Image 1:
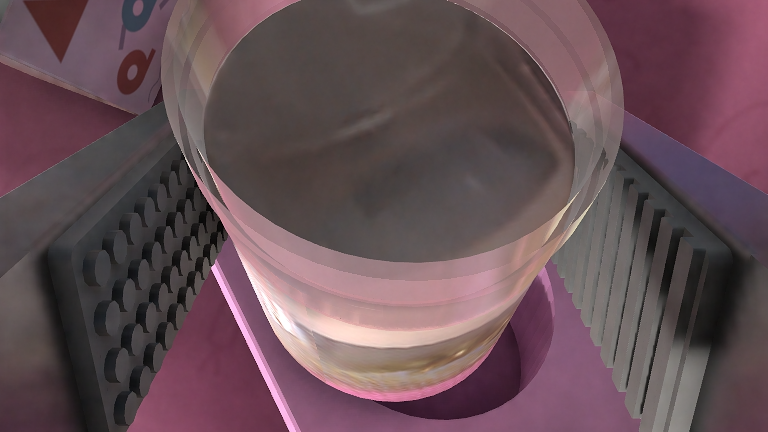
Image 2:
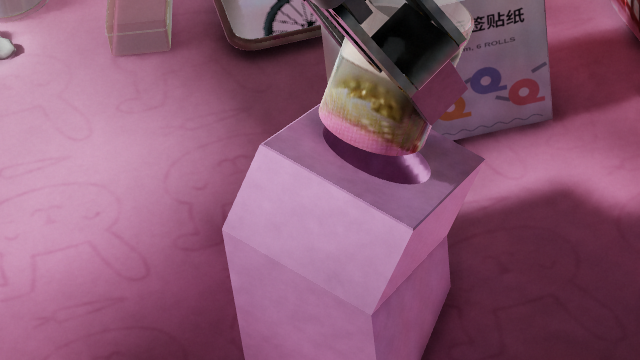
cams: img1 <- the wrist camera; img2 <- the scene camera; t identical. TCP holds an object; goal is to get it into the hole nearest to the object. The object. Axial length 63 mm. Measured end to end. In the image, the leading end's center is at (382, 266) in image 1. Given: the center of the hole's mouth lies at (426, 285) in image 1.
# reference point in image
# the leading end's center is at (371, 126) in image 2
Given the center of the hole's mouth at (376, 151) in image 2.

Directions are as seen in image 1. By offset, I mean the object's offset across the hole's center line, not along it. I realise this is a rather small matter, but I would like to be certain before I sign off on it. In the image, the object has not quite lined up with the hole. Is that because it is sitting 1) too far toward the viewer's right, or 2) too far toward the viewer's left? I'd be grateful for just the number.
2
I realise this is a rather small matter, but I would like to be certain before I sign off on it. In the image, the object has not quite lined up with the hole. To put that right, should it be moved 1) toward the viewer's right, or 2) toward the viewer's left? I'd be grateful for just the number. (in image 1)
1
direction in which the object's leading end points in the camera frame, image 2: [-0.31, 0.83, 0.46]
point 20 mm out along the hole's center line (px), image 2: (394, 114)
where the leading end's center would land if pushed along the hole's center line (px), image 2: (365, 140)
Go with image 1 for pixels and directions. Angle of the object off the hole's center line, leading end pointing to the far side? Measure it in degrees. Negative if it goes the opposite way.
+6
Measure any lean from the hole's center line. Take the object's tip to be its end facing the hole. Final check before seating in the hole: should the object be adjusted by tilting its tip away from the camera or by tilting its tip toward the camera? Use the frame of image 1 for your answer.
It should be adjusted by tilting its tip 6° toward the camera.
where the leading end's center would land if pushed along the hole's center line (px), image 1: (381, 283)
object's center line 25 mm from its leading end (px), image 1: (384, 208)
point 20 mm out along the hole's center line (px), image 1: (435, 236)
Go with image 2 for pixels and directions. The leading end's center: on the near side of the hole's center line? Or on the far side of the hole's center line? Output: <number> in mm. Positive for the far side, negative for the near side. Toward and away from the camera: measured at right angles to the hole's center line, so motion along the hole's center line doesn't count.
+6.5
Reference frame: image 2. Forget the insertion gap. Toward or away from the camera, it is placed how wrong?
Too far away from the camera
